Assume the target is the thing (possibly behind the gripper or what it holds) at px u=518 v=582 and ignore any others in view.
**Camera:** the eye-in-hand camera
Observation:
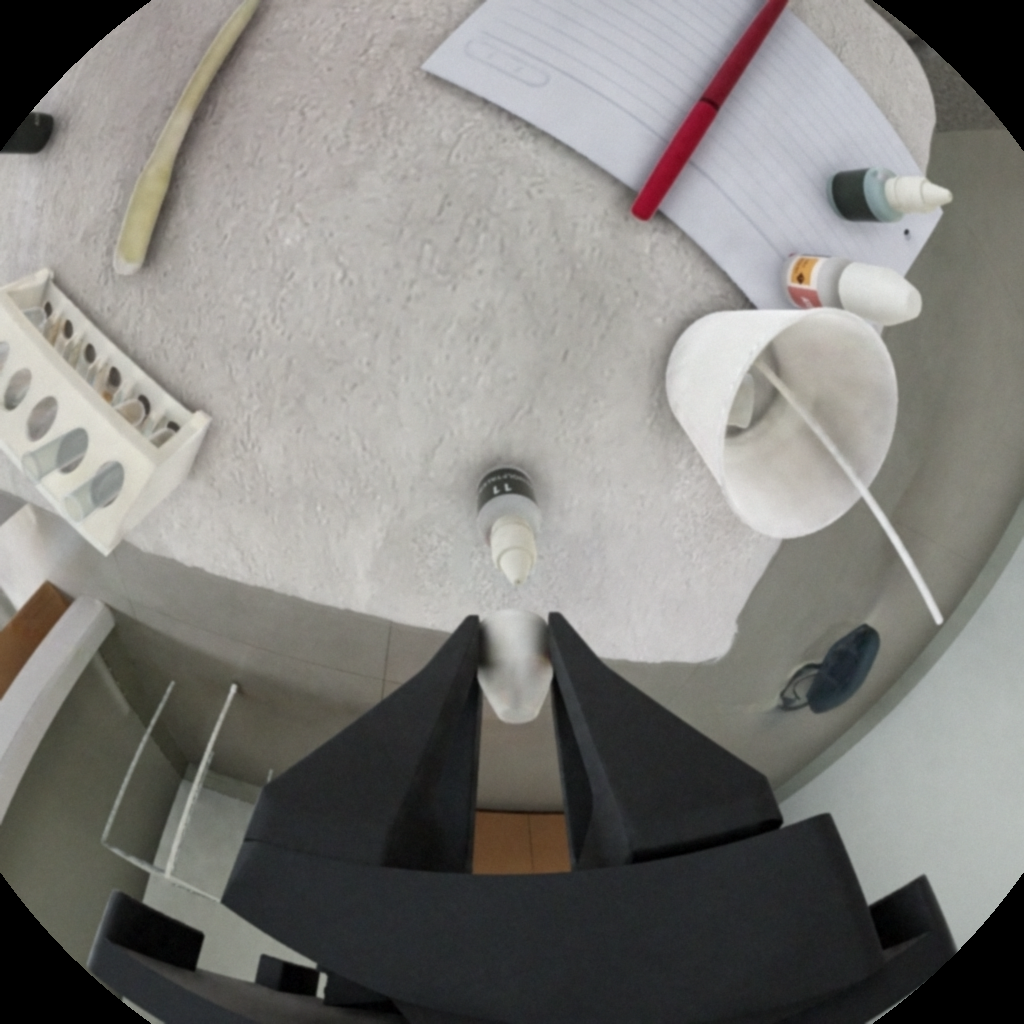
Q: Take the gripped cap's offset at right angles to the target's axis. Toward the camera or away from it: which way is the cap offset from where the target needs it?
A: Away
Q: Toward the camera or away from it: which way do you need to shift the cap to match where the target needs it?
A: Toward
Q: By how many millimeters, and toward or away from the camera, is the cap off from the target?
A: 7 mm away from the camera.
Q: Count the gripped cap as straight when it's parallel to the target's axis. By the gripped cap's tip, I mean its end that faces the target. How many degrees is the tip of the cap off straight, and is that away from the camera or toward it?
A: 4°, toward the camera
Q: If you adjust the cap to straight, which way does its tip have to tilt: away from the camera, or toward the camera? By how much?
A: Away from the camera, 4 degrees
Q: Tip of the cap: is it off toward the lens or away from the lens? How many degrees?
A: Toward the lens, 4°
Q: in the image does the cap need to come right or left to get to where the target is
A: right
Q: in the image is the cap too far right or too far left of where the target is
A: too far left
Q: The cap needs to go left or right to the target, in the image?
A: Right
